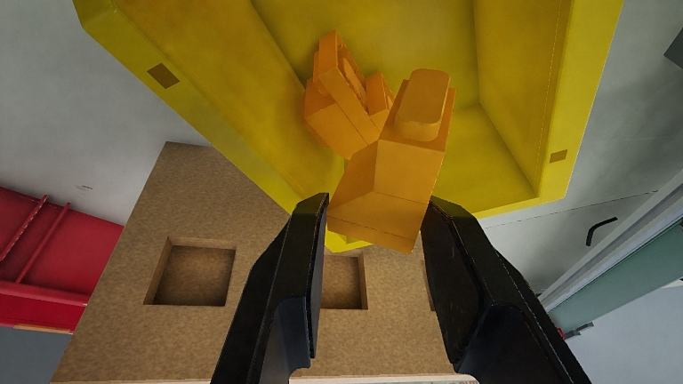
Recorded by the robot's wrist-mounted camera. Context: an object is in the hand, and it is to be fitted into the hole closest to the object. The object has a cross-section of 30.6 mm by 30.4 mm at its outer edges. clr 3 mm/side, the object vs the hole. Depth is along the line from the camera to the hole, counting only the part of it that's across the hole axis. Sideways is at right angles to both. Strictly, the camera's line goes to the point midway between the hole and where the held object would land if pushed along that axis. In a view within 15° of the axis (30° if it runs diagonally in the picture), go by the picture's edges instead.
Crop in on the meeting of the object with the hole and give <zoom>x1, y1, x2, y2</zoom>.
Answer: <zoom>210, 60, 520, 370</zoom>
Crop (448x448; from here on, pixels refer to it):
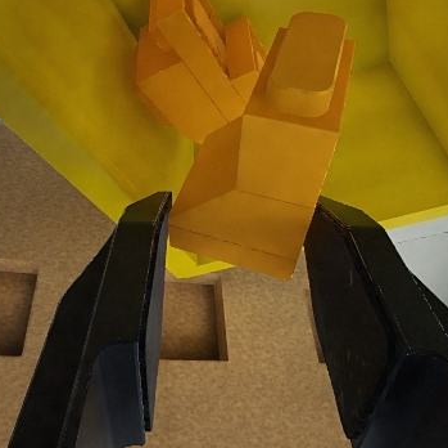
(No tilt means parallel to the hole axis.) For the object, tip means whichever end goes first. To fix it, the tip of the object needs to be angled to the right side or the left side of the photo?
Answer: It needs to be angled to the left side.
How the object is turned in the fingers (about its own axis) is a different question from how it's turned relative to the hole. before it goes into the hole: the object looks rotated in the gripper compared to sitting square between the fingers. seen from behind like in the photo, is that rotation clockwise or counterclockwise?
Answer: clockwise
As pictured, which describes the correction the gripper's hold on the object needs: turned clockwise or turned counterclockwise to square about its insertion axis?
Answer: It needs to be turned counterclockwise.
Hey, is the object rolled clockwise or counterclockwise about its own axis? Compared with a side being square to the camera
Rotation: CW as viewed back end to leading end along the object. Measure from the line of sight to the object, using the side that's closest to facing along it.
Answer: Clockwise
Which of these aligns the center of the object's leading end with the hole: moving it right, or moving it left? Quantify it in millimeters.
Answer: Left, 2.9 mm
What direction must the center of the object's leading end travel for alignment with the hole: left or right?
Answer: Left
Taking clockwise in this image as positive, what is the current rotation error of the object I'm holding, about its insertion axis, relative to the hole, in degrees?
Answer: +22°
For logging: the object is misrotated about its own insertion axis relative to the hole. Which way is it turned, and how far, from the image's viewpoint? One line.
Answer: clockwise 22 degrees
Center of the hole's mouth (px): [179, 312]
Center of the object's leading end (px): [243, 216]
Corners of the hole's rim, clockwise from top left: [135, 267], [220, 272], [228, 361], [131, 359]
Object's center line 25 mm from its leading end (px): [252, 147]
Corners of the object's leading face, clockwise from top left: [206, 164], [310, 188], [290, 282], [169, 246]
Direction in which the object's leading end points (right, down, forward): [0.02, 0.65, 0.76]
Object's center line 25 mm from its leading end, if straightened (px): [280, 152]
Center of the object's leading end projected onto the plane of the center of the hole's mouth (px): [187, 314]
